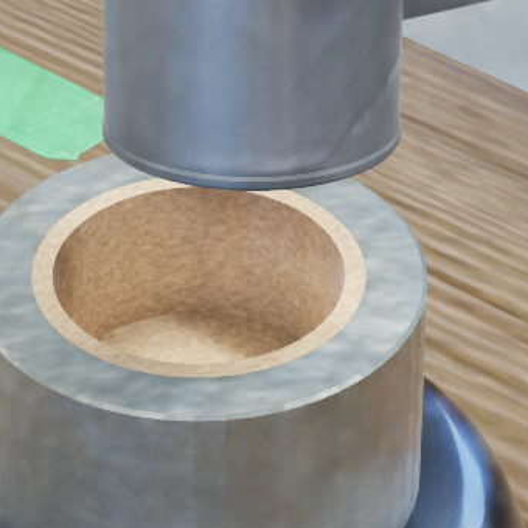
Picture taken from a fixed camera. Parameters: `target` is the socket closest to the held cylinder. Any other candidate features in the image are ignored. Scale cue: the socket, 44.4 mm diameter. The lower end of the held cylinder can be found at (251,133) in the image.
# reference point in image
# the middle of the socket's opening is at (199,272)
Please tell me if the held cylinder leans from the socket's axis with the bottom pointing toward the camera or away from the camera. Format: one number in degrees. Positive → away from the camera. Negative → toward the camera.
-12
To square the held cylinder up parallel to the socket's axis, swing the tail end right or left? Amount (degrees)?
0°
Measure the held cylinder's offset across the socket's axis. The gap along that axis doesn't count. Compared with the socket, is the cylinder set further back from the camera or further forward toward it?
Further forward
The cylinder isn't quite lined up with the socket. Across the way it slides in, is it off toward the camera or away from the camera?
toward
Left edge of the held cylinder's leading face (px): (101,133)
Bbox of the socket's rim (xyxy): [52, 186, 345, 364]
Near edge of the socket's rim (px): (198,364)
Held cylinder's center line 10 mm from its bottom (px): (252,68)
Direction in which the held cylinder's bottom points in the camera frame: [-0.01, 0.90, 0.43]
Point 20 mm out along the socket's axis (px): (198,165)
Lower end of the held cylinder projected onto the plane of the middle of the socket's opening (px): (250,330)
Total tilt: 12°
